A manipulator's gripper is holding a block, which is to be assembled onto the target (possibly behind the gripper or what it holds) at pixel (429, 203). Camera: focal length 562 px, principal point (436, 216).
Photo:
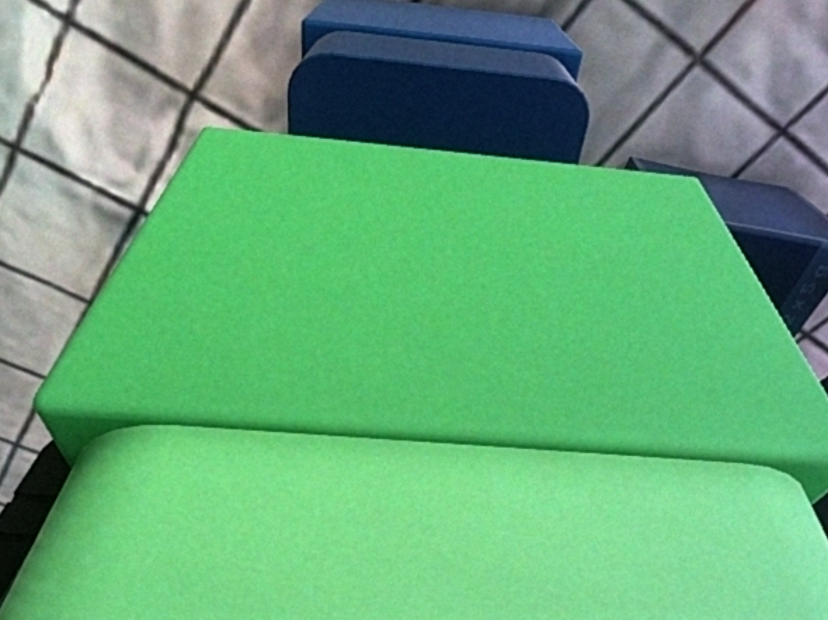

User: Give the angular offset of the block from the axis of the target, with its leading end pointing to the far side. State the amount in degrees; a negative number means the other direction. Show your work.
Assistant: If it were straight, the block would be seen about 40° from end-on
It's seen about 50° from end-on
Its rear end leans 50 - 40 = 10° to the far side, so its leading end points to the near side
Final answer: -10
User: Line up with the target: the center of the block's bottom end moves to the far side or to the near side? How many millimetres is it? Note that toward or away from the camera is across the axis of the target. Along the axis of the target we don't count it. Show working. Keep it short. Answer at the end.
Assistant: Leading end at (430, 314), target at (429, 203)
Gap along the axis ≈ 36.3 mm
Pushed straight on, it lands at (431, 205)
Its miss has a component of 1.8 px to the far side
Scale that way ≈ 4.09 px/mm
Offset = 1.8 / 4.09 = 0.4 mm
Final answer: Near side, 0.4 mm
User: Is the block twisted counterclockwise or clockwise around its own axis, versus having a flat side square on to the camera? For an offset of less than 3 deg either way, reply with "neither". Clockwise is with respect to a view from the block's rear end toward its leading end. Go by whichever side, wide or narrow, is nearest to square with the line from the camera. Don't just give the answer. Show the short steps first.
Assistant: Across its leading end, its midline runs from (230, 298) to (620, 330)
Square to the camera, that would run from (233, 311) to (626, 318)
So it's rolled about 6° clockwise
Final answer: Clockwise
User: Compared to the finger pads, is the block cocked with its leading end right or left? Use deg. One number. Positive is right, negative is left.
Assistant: 0
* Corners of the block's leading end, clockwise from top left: (201, 123), (700, 175), (569, 430), (249, 408)
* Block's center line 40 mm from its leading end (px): (424, 611)
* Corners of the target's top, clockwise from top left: (284, 46), (602, 81), (538, 323), (289, 301)
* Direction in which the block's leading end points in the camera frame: [0.01, -0.64, 0.77]
